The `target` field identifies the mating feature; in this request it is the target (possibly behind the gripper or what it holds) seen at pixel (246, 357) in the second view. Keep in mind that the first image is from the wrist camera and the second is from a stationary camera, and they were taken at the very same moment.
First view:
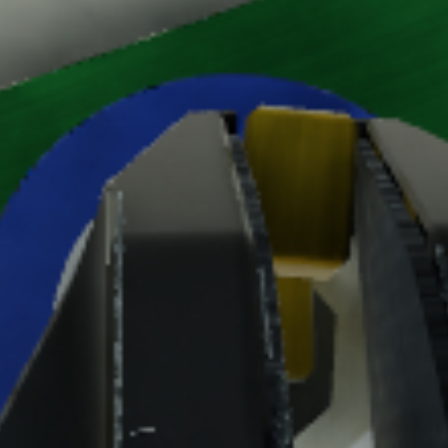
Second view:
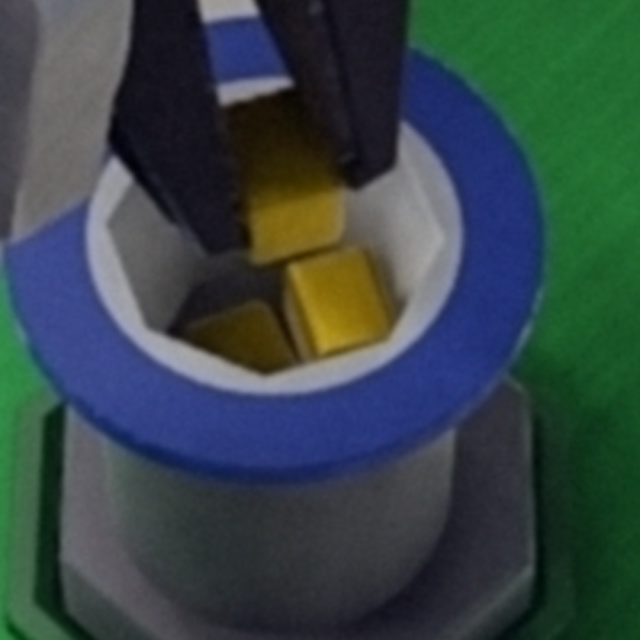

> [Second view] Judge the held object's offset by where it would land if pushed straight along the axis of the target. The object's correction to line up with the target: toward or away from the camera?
Away
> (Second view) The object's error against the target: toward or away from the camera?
Toward
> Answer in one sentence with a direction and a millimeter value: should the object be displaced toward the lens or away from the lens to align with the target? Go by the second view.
It should be displaced 5.0 mm away from the lens.
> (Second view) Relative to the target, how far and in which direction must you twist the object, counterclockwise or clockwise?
Twist it 5.7° counterclockwise.
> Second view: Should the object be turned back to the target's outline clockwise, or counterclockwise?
counterclockwise
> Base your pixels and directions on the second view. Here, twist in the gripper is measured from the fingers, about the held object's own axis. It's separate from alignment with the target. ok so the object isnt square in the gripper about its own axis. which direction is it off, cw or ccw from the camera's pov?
cw
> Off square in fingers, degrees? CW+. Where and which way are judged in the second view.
+6.9°
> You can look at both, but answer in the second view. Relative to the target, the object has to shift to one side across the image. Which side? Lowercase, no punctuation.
left
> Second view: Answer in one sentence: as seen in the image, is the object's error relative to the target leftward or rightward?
Its error is rightward.
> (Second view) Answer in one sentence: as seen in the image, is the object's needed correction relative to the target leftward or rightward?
Its needed correction is leftward.
